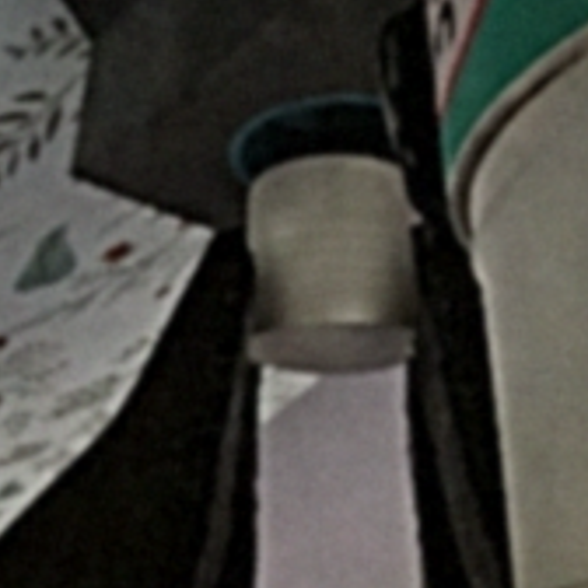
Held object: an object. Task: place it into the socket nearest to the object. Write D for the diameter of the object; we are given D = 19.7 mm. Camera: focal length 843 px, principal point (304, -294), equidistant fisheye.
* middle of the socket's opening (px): (332, 155)
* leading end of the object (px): (334, 195)
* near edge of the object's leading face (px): (330, 154)
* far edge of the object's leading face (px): (337, 230)
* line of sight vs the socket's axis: 57.3 deg
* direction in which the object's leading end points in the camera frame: [0.01, -0.47, 0.88]
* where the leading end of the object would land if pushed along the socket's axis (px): (329, 148)
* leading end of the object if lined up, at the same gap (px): (337, 202)
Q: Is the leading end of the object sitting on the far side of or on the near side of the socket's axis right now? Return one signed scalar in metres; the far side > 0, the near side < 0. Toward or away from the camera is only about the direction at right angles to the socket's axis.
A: -0.002
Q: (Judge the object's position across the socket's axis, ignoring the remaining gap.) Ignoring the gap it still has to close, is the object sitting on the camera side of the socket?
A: Yes
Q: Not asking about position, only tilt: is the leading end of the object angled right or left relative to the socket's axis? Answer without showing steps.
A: right
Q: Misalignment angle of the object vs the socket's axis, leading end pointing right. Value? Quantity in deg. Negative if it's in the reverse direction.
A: +3.5
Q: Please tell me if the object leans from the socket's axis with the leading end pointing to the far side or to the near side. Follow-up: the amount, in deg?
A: near side, 1.2 deg
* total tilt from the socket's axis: 3.7 deg
